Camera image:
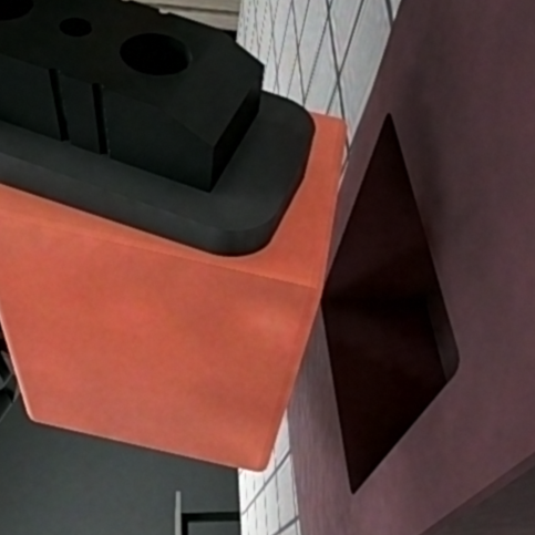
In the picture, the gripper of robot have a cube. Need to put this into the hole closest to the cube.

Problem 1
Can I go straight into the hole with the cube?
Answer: Not yet. Swing the cube's rear end 12° down in the image and 10° towards the camera, pivoting on its leading end. Turn it 9° clockwise, as seen from its rear end. Move the cube 0.0021 m down in the image and 0.0017 m away from the camera. Then slide it straight in.

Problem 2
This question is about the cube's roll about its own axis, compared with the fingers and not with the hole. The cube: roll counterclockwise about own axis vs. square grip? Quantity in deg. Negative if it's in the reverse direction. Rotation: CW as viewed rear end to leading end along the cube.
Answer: +7
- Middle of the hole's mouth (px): [368, 321]
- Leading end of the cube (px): [306, 304]
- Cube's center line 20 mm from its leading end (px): [164, 272]
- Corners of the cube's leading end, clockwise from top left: [351, 116], [323, 293], [265, 478], [297, 310]
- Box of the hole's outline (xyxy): [319, 106, 462, 497]
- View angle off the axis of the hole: 70°
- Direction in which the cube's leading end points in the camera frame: [0.97, 0.22, 0.00]

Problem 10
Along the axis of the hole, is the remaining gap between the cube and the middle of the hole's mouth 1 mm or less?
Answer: No
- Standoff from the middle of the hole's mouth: 0.0096 m
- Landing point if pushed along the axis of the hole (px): [373, 306]
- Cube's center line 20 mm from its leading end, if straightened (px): [158, 301]
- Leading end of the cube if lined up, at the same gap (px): [302, 320]
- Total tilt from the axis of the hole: 16°
